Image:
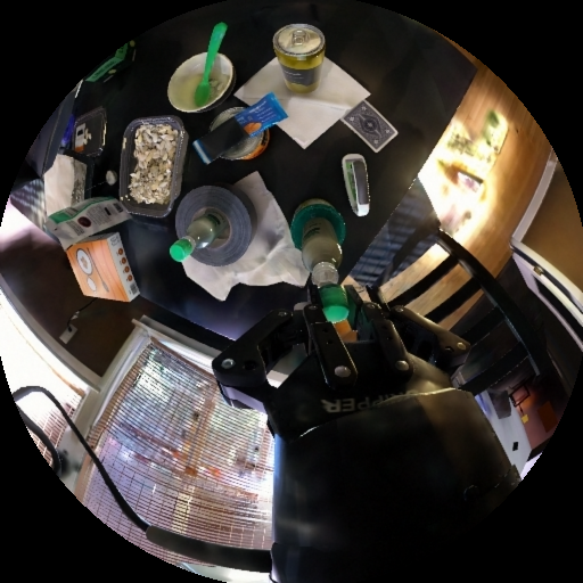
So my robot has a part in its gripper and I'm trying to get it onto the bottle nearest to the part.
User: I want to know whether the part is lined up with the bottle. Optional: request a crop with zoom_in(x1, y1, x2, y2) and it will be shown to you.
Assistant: zoom_in(270, 250, 390, 370)
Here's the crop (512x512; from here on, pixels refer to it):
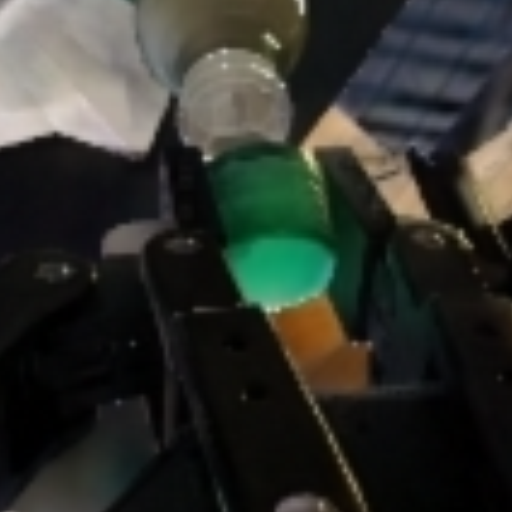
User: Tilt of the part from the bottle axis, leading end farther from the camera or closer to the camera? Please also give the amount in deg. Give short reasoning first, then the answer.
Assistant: Leading end at (258, 185)
20 mm back along its center line: (270, 272)
If it were straight, that would be at (267, 253)
The difference has a component of 22.1 px farther from the camera
At about 4.28 px/mm, that's 22.1 / 4.28 = 5.2 mm
Its back end leans asin(5.2 / 20) = 15° that way, so its leading end points closer to the camera
Answer: closer, 15°
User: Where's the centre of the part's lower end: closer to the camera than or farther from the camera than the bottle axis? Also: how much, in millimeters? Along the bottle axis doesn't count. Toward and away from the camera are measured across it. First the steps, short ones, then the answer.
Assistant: Leading end at (258, 185), bottle at (241, 166)
Gap along the axis ≈ 9.6 mm
Pushed straight on, it lands at (253, 157)
Its miss has a component of 7.1 px closer to the camera
Scale that way ≈ 4.1 px/mm
Offset = 7.1 / 4.1 = 1.7 mm
Answer: closer, 1.7 mm
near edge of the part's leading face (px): (252, 142)
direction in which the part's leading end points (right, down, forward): [0.00, -0.76, 0.65]
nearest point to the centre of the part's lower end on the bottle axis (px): (244, 194)
